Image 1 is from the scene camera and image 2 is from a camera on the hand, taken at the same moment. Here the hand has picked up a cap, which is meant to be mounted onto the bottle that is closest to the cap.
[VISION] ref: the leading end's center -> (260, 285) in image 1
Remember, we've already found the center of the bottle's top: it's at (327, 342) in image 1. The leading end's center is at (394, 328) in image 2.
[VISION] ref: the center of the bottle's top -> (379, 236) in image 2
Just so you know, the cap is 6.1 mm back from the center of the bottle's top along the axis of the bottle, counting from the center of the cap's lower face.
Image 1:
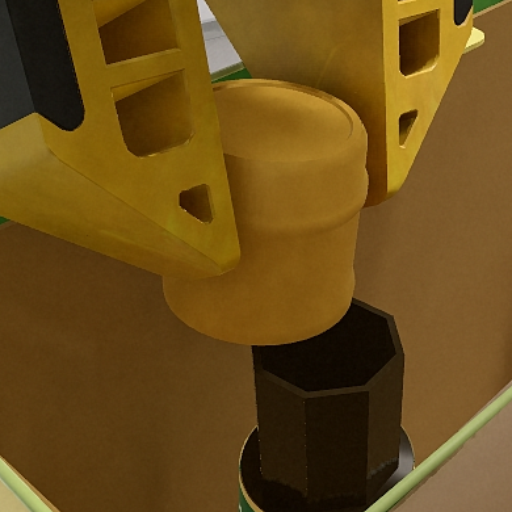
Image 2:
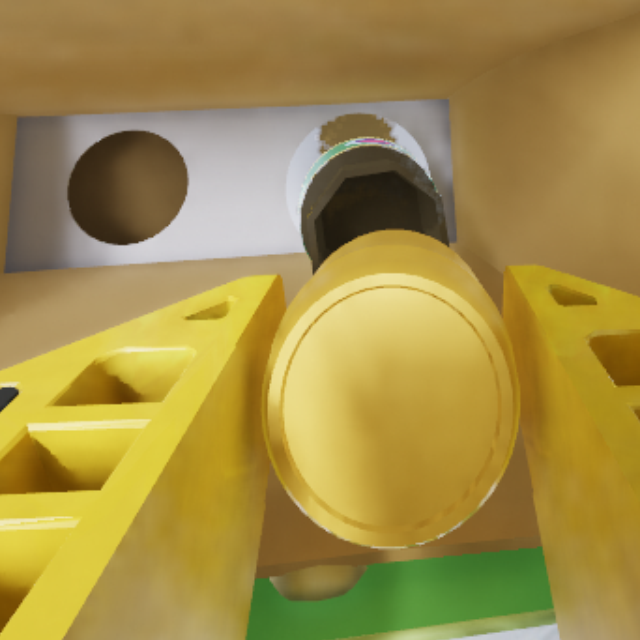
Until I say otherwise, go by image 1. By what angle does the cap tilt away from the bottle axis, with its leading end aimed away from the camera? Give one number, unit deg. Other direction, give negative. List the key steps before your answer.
If it were straight, the cap would be seen about 52° from end-on
It's seen about 54° from end-on
Its rear end leans 54 - 52 = 2° away from the camera, so its leading end points toward the camera
Answer: -2
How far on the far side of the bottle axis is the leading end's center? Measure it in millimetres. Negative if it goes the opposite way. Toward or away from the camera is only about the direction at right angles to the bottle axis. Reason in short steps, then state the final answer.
Leading end at (260, 285), bottle at (327, 342)
Gap along the axis ≈ 6.1 mm
Pushed straight on, it lands at (261, 311)
Its miss has a component of 34.4 px away from the camera
Scale that way ≈ 3.6 px/mm
Offset = 34.4 / 3.6 = 9.6 mm
Answer: 9.6
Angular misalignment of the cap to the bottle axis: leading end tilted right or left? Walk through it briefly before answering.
Leading end at (260, 285)
30 mm back along its center line: (269, 138)
If it were straight, that would be at (251, 141)
The difference has a component of 18.2 px right
At about 6.24 px/mm, that's 18.2 / 6.24 = 2.9 mm
Its rear end leans asin(2.9 / 30) = 6° that way, so its leading end points left
Answer: Left
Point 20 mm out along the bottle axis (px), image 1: (326, 253)
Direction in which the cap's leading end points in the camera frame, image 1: [-0.16, 0.83, 0.54]
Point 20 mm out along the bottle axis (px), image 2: (386, 255)
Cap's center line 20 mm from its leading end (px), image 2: (392, 365)
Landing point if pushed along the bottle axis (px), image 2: (391, 318)
